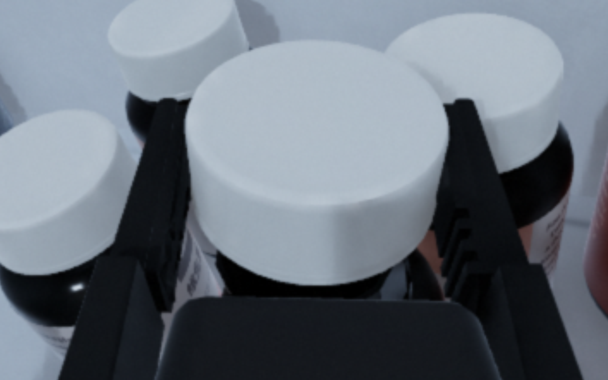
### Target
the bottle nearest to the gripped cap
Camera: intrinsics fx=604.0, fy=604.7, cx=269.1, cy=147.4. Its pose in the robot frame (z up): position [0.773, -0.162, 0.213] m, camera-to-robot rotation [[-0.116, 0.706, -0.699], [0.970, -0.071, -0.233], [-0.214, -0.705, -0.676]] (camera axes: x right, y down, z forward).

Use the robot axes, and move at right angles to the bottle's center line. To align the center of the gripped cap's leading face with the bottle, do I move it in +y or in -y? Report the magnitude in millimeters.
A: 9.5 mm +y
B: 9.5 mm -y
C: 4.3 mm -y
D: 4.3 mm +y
C

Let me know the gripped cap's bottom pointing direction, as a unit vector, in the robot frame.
[0.05, -0.19, -0.98]

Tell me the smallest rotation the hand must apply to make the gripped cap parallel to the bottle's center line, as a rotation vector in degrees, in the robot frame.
[11, 3, 0]

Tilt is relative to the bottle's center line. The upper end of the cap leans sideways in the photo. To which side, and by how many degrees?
Right, 12°

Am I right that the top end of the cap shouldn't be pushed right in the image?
Yes

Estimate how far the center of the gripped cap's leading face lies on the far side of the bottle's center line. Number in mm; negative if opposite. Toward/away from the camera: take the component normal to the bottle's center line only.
-1.4

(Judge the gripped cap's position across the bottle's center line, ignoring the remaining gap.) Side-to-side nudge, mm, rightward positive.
-4.1 mm

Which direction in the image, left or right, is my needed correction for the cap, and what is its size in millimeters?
Left, 4.1 mm

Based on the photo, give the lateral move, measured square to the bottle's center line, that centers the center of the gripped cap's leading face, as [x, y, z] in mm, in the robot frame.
[-0.2, -4.3, 0.0]
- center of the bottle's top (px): (306, 237)
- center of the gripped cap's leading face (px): (312, 184)
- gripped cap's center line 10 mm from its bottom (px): (314, 146)
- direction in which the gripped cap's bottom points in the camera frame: [0.02, 0.74, 0.67]
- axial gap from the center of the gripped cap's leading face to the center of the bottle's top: 17.6 mm
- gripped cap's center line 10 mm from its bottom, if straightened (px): (303, 148)
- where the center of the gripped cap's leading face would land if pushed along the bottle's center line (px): (325, 237)
